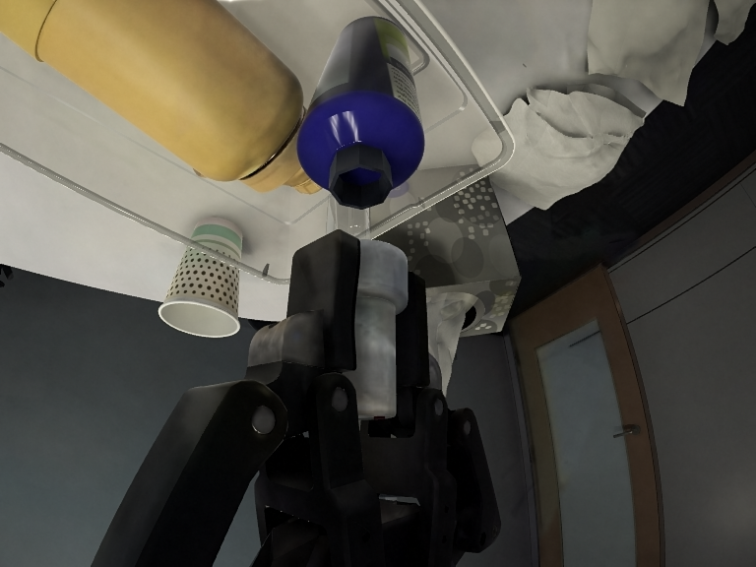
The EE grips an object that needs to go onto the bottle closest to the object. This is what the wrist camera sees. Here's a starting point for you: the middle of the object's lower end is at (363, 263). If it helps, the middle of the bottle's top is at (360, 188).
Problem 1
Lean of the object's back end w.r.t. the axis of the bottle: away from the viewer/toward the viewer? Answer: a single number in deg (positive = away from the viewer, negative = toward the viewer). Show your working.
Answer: If it were straight, the object would be seen about 57° from end-on
It's seen about 60° from end-on
Its back end leans 60 - 57 = 3° away from the viewer, so its leading end points toward the viewer
So: 3
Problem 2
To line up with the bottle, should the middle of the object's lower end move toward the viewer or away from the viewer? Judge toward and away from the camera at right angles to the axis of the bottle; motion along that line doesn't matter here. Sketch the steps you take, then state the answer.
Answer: Leading end at (363, 263), bottle at (360, 188)
Gap along the axis ≈ 28.6 mm
Pushed straight on, it lands at (361, 198)
Its miss has a component of 9.8 px away from the viewer
Scale that way ≈ 1.94 px/mm
Offset = 9.8 / 1.94 = 5.1 mm
So: toward
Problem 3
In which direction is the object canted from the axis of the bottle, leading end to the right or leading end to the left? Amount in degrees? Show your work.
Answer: Leading end at (363, 263)
30 mm back along its center line: (364, 355)
If it were straight, that would be at (366, 353)
The difference has a component of 2.0 px to the left
At about 3.57 px/mm, that's 2.0 / 3.57 = 0.6 mm
Its back end leans asin(0.6 / 30) = 1° that way, so its leading end points to the right
So: 1 deg right
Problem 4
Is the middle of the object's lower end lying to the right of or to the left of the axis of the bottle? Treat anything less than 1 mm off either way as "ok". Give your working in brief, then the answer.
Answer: Leading end at (363, 263), bottle at (360, 188)
Gap along the axis ≈ 28.6 mm
Pushed straight on, it lands at (361, 198)
Its miss has a component of 0.6 px to the right
Scale that way ≈ 2.78 px/mm
Offset = 0.6 / 2.78 = 0.2 mm
So: ok
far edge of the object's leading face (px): (364, 282)
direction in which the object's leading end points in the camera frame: [-0.03, -0.90, 0.44]
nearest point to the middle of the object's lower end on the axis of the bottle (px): (362, 254)
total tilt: 4 deg
